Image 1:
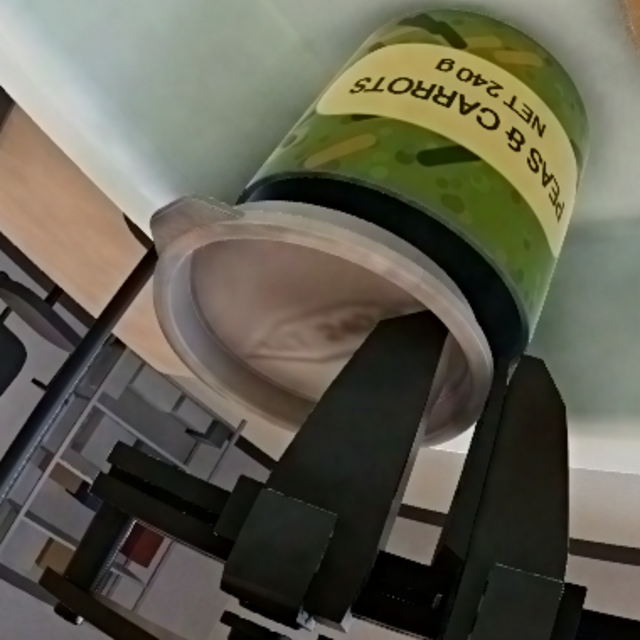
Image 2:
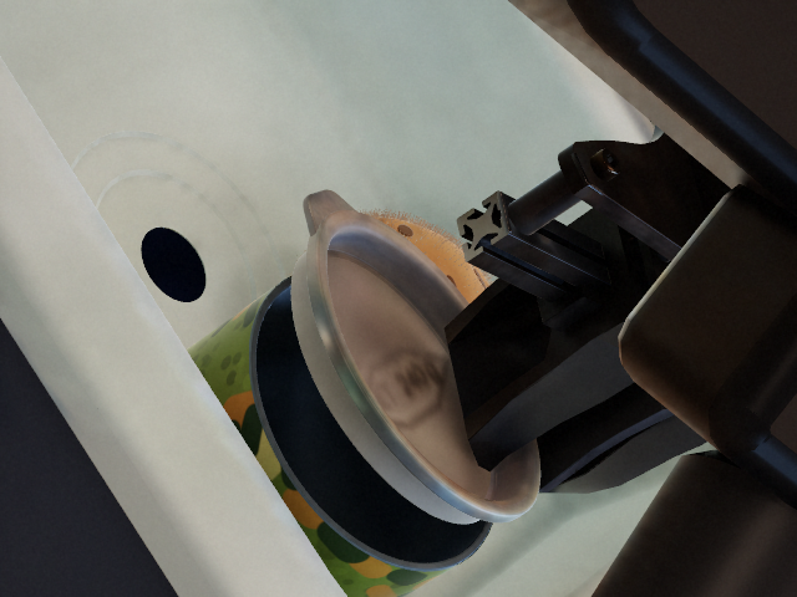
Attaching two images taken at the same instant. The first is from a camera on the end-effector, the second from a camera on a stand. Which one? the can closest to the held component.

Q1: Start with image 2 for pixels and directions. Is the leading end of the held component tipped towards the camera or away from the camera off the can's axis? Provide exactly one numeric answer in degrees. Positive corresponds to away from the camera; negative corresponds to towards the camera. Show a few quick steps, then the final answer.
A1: If it were straight, the held component would be seen about 53° from end-on
It's seen about 66° from end-on
Its tail end leans 66 - 53 = 13° away from the camera, so its leading end points towards the camera
=> -13
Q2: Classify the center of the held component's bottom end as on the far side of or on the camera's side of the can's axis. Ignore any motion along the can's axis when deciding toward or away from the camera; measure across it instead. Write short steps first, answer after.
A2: Image 2: leading end at x=392, y=385, can at x=378, y=417
Image 1: leading end at x=326, y=322, can at x=372, y=293
Let g be the gap along the axis, d the offset away from image 2's camera, and s the offset downward in image 2
s ≈ -3.5 mm
In image 2 it looks 5.3 mm out along the axis: 0.79 g + 0.61 d = 5.3
In image 1 it looks 8.7 mm out along the axis: 0.88 g - 0.39 d + 0.28 s = 8.7
Solving: g = 9.4 mm, d = -3.5 mm
=> Camera's side
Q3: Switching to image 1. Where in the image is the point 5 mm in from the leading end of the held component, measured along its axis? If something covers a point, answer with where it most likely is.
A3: x=318, y=342
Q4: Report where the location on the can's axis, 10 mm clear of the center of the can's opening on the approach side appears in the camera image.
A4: x=349, y=335
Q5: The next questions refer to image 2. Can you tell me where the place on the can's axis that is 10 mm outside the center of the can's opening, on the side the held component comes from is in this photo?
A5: x=414, y=393
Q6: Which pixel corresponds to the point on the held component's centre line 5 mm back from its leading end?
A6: x=413, y=372
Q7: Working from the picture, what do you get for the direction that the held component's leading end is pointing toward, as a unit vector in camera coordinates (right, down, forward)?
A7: [-0.76, 0.52, 0.39]
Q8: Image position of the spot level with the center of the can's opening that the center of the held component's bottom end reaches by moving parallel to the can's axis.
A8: x=359, y=407
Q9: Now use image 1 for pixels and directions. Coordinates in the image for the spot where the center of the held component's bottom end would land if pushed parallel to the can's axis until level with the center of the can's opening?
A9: x=348, y=283
